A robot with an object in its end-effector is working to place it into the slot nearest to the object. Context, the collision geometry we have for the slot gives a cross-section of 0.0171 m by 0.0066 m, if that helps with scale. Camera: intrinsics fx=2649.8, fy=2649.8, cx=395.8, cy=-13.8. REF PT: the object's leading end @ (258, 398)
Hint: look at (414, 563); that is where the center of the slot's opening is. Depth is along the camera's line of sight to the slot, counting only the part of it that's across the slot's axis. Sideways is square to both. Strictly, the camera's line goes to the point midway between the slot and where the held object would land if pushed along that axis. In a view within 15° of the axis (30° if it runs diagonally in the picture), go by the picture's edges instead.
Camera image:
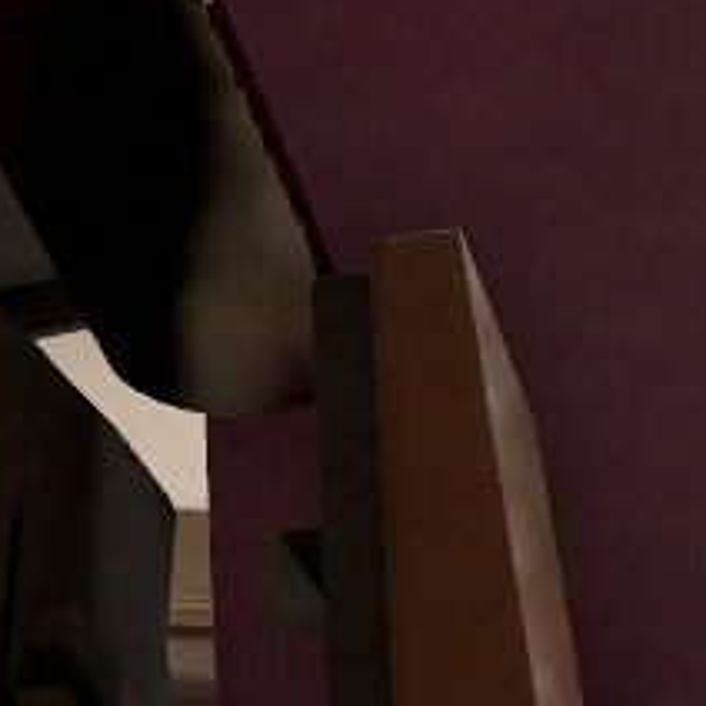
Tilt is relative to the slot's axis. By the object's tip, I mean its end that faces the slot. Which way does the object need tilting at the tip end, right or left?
Right
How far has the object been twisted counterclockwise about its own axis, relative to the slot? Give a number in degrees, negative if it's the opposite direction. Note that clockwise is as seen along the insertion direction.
-4
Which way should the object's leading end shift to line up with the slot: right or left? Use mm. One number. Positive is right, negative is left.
2.8
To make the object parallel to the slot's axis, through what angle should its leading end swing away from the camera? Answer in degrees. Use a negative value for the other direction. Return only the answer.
5
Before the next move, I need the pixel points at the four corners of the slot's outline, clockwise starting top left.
(278, 531), (543, 494), (554, 596), (283, 632)
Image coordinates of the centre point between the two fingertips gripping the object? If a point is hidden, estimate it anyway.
(239, 385)
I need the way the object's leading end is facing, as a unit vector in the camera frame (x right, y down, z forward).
[0.18, 0.59, 0.79]
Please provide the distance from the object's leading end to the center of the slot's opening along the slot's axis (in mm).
32.1 mm
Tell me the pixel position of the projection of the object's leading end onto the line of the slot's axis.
(302, 368)
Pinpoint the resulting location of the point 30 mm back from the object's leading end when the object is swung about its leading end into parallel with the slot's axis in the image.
(96, 137)
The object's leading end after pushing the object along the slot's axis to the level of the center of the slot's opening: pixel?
(377, 589)
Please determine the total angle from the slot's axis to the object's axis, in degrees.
6°
